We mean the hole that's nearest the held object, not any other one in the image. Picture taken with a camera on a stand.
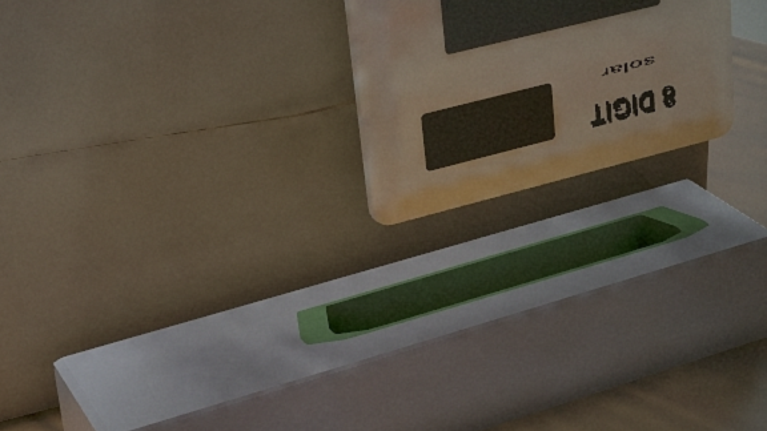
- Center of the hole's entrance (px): (504, 271)
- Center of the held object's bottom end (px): (554, 177)
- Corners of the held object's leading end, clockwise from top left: (363, 221), (711, 128), (731, 136), (378, 230)
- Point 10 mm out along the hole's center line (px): (504, 210)
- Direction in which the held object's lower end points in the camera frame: [0.13, 0.92, 0.36]
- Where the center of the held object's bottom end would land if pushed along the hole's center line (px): (552, 300)
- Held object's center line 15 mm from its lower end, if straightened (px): (556, 73)

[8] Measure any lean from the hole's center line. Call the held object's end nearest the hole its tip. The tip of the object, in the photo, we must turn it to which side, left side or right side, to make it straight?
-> left

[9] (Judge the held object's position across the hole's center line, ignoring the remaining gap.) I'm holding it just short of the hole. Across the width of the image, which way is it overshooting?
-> To the right.

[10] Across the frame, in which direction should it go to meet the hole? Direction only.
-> left

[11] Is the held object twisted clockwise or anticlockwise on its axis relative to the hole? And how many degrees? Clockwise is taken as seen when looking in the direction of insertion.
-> 1° clockwise

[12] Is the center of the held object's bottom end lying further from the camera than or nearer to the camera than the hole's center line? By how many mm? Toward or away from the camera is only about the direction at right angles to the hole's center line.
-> 8.0 mm nearer

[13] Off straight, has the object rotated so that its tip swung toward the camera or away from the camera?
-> Toward the camera

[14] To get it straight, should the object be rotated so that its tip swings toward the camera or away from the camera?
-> Away from the camera
